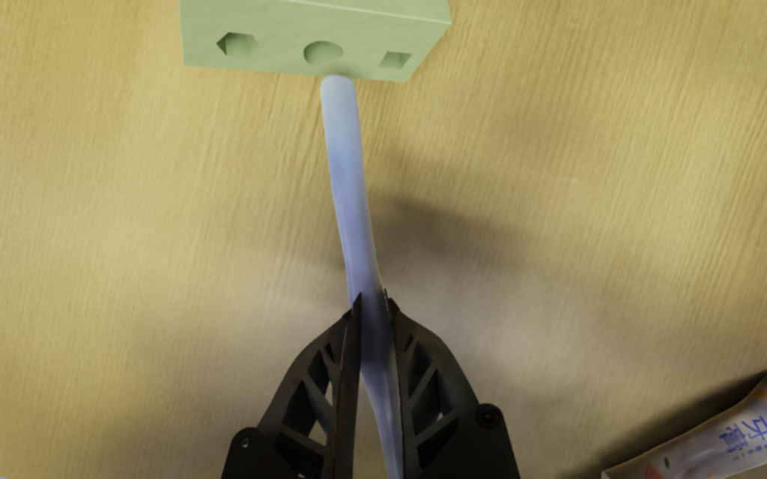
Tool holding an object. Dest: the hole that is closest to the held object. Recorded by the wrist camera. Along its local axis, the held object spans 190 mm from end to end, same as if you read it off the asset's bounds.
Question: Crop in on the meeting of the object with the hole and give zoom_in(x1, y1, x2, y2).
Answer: zoom_in(180, 0, 430, 250)
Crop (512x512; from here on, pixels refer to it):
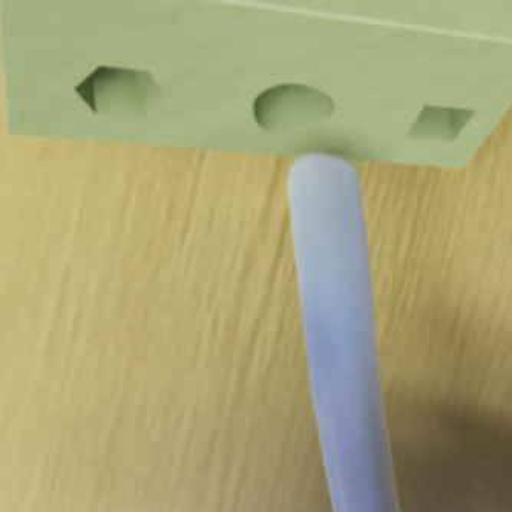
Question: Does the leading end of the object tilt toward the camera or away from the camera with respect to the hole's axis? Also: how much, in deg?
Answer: Away, 1 degree
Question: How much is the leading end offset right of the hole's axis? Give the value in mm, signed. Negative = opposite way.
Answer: 3.8
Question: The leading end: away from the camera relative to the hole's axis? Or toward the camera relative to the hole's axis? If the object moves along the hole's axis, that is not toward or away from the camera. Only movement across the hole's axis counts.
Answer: Toward
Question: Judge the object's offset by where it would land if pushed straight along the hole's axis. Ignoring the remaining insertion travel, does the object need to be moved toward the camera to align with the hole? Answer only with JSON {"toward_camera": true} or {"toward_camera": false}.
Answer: {"toward_camera": false}
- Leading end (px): (318, 164)
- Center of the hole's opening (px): (292, 109)
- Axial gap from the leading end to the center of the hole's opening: 16.4 mm
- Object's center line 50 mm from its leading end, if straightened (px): (353, 403)
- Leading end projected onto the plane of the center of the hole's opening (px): (308, 90)
